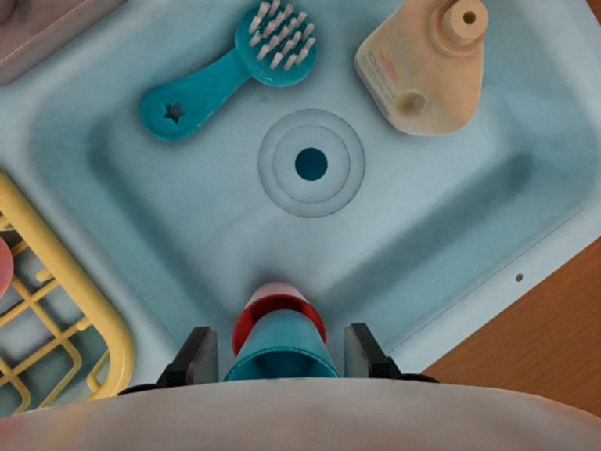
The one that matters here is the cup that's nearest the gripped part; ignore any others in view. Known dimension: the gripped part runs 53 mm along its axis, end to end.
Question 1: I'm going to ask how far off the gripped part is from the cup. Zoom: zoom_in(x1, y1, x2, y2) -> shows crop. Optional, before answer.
zoom_in(200, 260, 380, 440)
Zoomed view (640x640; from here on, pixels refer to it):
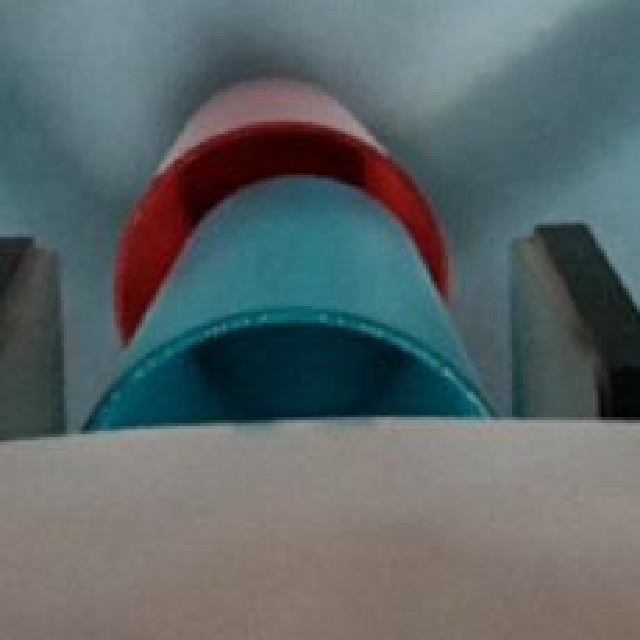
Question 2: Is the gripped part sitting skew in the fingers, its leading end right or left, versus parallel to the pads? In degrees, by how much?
Right, 1°
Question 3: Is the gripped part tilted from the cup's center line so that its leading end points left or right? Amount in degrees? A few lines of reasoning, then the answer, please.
Leading end at (299, 297)
30 mm back along its center line: (296, 412)
If it were straight, that would be at (312, 397)
The difference has a component of 17.4 px left
At about 9.74 px/mm, that's 17.4 / 9.74 = 1.8 mm
Its tail end leans asin(1.8 / 30) = 3° that way, so its leading end points right
=> Right, 3°
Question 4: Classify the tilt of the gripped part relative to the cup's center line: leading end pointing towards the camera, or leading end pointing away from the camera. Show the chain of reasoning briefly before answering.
Leading end at (299, 297)
30 mm back along its center line: (296, 412)
If it were straight, that would be at (312, 397)
The difference has a component of 12.7 px away from the camera
At about 9.41 px/mm, that's 12.7 / 9.41 = 1.3 mm
Its tail end leans asin(1.3 / 30) = 2° that way, so its leading end points towards the camera
=> Towards
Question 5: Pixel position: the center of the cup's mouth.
(282, 287)
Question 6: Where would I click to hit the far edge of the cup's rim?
(299, 440)
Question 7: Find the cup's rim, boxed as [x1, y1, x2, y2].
[123, 131, 438, 441]
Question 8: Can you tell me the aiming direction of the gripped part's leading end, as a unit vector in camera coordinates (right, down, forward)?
[-0.02, -0.13, 0.99]
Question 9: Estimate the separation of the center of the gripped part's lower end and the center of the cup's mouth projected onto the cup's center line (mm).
3.3 mm
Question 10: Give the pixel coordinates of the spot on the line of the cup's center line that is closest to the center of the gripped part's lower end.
(283, 296)
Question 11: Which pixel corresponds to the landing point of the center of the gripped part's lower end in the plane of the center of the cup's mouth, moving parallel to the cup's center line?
(298, 288)
